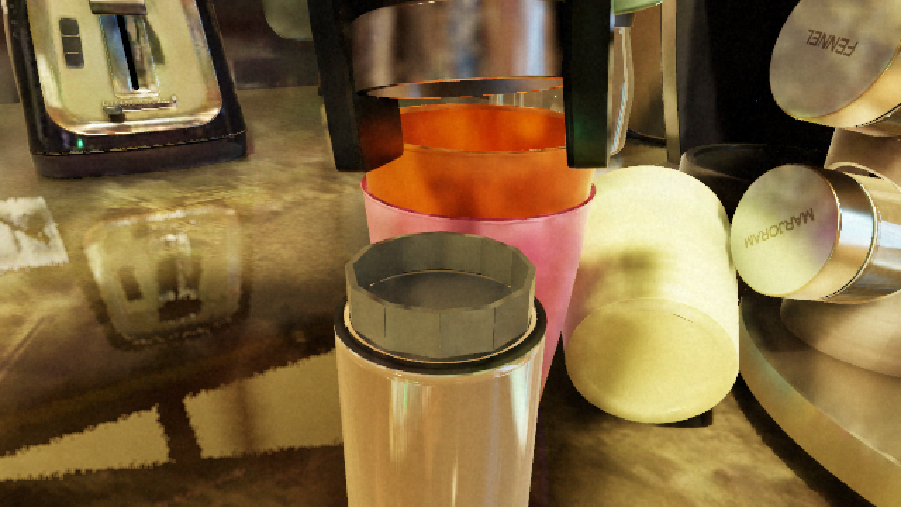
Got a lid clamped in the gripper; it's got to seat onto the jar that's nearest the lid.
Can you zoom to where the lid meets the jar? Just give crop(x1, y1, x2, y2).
crop(190, 0, 640, 450)
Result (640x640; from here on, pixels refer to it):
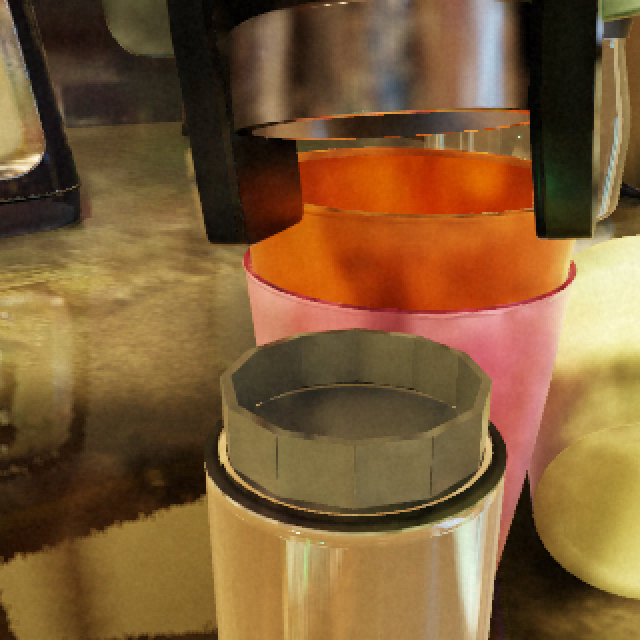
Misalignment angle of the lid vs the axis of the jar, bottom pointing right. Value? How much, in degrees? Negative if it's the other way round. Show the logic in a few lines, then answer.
Bottom at (392, 127)
10 mm back along its center line: (389, 50)
If it were straight, that would be at (394, 49)
The difference has a component of 5.1 px left
At about 7.41 px/mm, that's 5.1 / 7.41 = 0.7 mm
Its back end leans asin(0.7 / 10) = 4° that way, so its bottom points right
Answer: 4
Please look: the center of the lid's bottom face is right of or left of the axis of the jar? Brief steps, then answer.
Bottom at (392, 127), jar at (356, 377)
Gap along the axis ≈ 32.0 mm
Pushed straight on, it lands at (386, 339)
Its miss has a component of 28.9 px right
Scale that way ≈ 6.8 px/mm
Offset = 28.9 / 6.8 = 4.2 mm
Answer: Right
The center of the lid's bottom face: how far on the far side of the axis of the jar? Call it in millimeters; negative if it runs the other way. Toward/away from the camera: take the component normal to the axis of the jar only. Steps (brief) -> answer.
Bottom at (392, 127), jar at (356, 377)
Gap along the axis ≈ 32.0 mm
Pushed straight on, it lands at (386, 339)
Its miss has a component of 38.6 px away from the camera
Scale that way ≈ 2.73 px/mm
Offset = 38.6 / 2.73 = 14.1 mm
Answer: 14.1
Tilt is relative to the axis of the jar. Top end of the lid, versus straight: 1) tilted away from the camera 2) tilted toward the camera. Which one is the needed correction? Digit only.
2
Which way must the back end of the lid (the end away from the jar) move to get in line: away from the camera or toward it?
Toward it
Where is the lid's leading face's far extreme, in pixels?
(391, 137)
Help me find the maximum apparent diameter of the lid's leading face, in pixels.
318 px
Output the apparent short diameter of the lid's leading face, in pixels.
26 px
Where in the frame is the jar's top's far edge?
(359, 328)
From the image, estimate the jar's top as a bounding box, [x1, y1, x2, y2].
[220, 328, 490, 445]
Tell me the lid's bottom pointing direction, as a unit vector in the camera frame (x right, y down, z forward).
[0.05, 0.98, 0.21]
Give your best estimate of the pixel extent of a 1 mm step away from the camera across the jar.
3.1
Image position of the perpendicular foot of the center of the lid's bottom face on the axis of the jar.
(359, 141)
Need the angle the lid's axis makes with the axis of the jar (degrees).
12°
